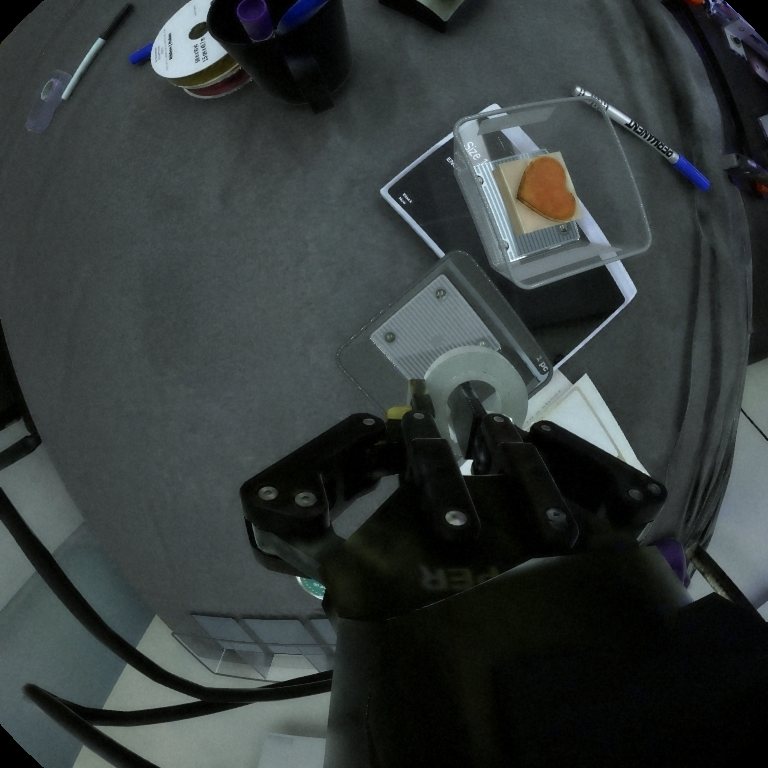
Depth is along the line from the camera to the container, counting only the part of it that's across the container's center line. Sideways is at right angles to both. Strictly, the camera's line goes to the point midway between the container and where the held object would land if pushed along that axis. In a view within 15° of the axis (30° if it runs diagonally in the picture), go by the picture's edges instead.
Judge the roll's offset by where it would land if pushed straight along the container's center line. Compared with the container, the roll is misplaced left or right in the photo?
Right
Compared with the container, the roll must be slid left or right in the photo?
Left
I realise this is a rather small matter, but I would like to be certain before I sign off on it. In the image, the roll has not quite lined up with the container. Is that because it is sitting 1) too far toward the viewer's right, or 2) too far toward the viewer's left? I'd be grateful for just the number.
1
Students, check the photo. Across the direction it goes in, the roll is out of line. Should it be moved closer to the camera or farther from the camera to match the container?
Closer
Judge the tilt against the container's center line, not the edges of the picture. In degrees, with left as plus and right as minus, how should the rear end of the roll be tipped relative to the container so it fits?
-4°
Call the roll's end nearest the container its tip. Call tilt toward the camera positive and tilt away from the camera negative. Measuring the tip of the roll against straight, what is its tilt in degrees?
-5°
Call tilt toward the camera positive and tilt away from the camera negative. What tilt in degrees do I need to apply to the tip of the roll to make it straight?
+5°
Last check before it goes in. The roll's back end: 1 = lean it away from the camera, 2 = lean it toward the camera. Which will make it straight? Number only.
1
